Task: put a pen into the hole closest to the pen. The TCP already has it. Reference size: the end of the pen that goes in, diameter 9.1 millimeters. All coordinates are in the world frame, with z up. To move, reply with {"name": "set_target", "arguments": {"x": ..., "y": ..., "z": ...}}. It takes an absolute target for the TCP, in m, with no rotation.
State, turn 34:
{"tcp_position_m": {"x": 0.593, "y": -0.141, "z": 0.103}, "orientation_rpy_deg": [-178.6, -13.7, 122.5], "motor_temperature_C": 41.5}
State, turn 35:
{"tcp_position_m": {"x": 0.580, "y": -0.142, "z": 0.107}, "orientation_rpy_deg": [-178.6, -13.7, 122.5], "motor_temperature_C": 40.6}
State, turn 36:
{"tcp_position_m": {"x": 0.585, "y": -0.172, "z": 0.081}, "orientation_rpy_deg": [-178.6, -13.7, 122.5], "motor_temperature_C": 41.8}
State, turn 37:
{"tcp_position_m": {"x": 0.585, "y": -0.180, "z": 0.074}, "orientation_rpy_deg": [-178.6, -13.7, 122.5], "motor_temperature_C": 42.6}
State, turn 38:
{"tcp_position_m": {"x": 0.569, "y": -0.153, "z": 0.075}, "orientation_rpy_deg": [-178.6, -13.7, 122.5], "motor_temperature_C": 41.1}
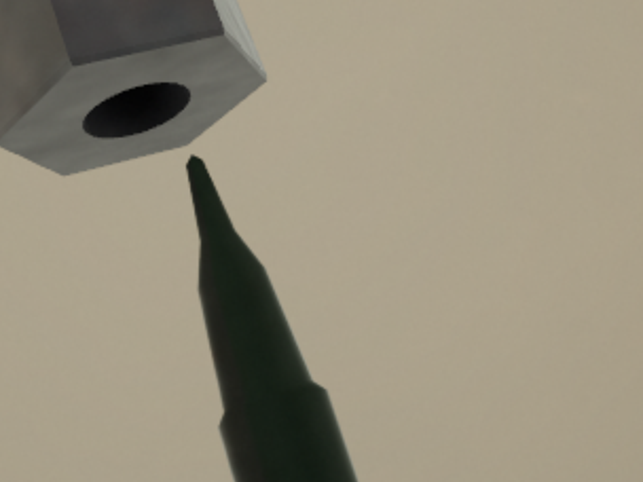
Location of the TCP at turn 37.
{"x": 0.585, "y": -0.180, "z": 0.074}
